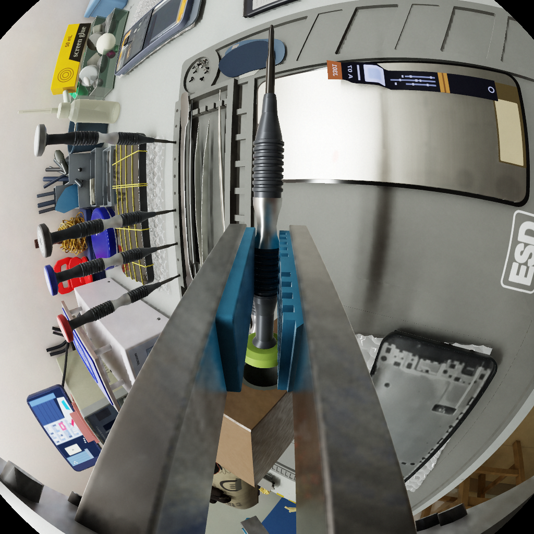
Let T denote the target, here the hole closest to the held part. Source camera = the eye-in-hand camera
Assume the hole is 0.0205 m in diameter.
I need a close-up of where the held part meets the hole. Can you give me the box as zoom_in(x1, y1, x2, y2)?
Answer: zoom_in(150, 120, 450, 420)
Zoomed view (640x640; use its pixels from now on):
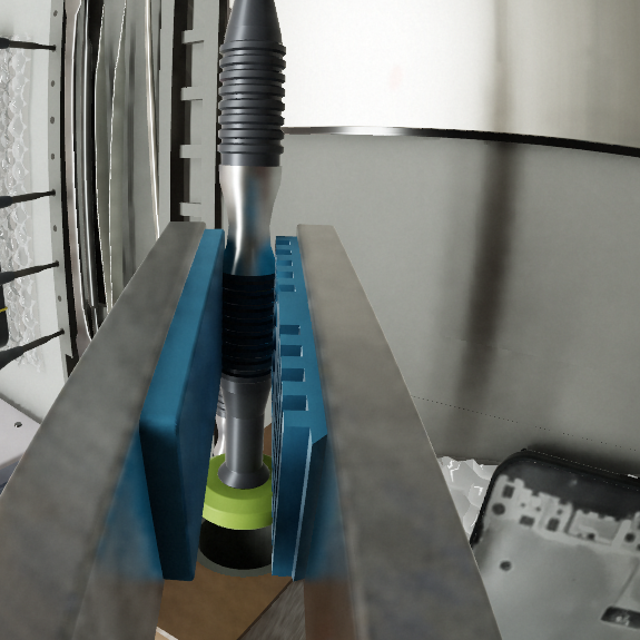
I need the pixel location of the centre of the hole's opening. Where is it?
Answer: (243, 536)
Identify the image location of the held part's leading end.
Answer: (243, 497)
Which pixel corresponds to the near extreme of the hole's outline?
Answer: (243, 569)
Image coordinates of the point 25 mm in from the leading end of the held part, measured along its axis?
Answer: (245, 377)
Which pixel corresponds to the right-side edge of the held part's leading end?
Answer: (295, 498)
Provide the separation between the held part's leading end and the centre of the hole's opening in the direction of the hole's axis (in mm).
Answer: 18
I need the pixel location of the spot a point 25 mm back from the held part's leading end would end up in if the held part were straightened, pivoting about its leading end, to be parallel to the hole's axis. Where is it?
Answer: (244, 376)
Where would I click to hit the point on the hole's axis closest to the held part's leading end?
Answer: (244, 471)
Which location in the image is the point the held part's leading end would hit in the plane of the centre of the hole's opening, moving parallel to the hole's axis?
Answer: (242, 564)
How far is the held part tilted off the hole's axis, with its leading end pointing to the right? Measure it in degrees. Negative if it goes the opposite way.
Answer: -1
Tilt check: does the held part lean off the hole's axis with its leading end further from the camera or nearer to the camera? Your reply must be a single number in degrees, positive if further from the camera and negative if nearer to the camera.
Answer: 1
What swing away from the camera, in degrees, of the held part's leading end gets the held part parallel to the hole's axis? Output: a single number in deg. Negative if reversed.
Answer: -1
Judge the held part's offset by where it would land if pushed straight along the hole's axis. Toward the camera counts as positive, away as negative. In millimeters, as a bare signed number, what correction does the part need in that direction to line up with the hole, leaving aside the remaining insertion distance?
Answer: -9
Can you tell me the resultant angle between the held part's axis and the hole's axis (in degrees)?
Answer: 1
